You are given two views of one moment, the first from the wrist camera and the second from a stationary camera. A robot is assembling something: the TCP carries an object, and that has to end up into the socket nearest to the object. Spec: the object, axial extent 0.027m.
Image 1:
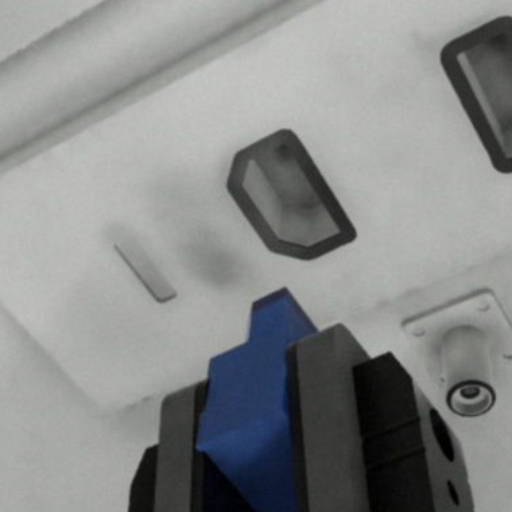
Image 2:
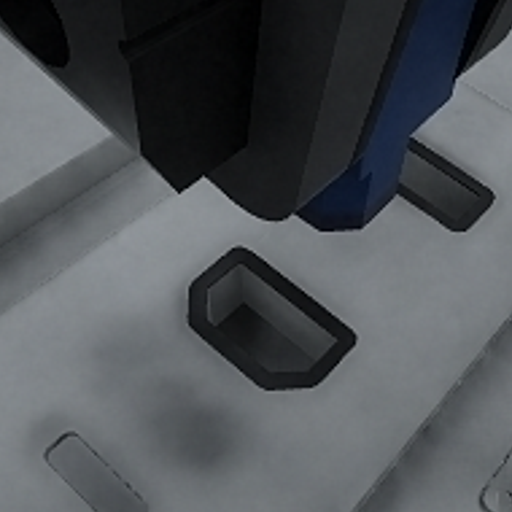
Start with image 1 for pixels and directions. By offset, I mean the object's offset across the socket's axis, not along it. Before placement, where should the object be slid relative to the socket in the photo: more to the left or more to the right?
It should be slid more to the left.
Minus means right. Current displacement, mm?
-2.8 mm
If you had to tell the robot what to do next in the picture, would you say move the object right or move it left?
I'd say move it left.
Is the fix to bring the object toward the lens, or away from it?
Toward the lens, 2.5 mm.
